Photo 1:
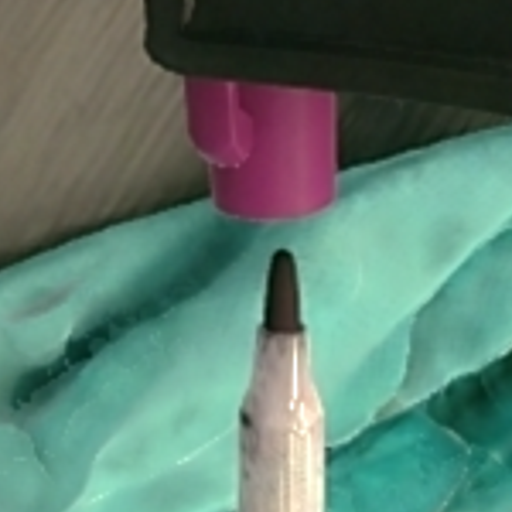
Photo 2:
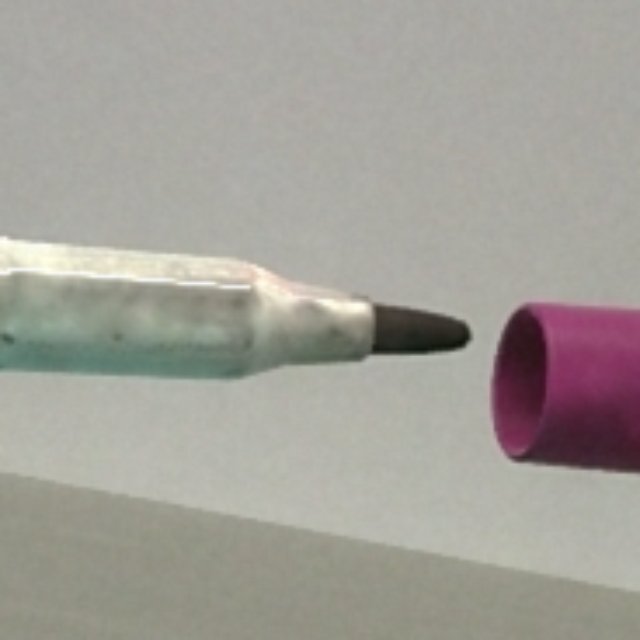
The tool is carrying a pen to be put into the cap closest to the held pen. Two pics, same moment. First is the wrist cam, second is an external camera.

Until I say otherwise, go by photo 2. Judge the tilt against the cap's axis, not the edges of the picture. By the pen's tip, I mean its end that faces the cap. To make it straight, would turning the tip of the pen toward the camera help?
No
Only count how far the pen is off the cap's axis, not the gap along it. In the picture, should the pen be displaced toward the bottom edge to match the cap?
Yes
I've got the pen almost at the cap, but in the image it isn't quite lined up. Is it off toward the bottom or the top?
top
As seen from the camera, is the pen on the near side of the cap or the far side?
far
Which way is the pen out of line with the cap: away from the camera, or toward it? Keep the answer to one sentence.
It is out of line away from the camera.
